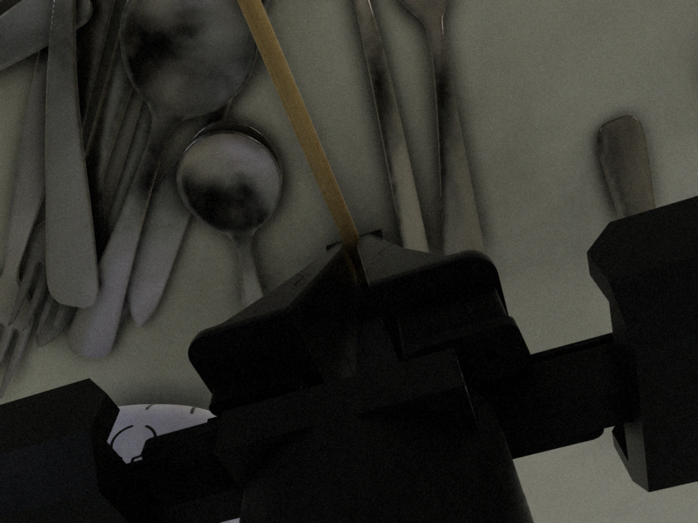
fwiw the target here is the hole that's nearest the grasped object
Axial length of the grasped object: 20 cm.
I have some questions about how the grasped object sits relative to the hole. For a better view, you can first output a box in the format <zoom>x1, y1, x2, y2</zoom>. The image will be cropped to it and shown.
<zoom>310, 210, 410, 310</zoom>
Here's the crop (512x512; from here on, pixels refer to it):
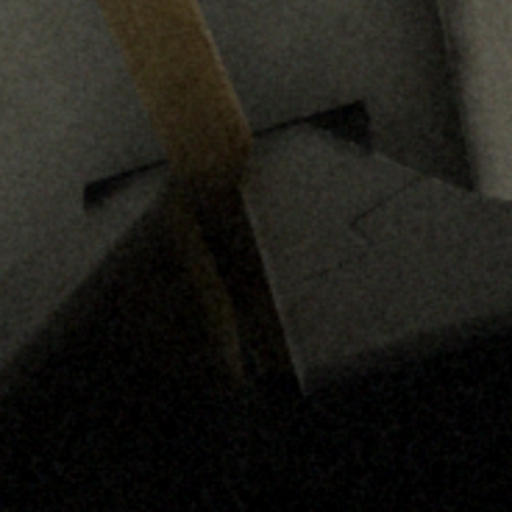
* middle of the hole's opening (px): (303, 366)
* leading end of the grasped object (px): (295, 348)
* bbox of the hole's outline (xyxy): [248, 320, 359, 412]
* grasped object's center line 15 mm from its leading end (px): (230, 195)
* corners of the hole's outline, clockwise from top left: (248, 350), (351, 320), (359, 382), (253, 412)
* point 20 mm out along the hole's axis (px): (217, 141)
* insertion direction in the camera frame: [0.31, 0.80, 0.51]

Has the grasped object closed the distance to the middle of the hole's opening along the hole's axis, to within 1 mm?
yes
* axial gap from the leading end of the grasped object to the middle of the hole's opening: 1 mm
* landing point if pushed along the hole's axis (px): (298, 354)
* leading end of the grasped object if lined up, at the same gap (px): (300, 360)

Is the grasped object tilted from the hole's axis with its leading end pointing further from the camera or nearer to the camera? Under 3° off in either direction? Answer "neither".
further

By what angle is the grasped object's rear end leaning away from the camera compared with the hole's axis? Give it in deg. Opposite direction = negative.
-6

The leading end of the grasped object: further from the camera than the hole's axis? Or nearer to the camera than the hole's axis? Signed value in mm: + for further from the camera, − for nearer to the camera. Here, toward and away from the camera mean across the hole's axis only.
+2
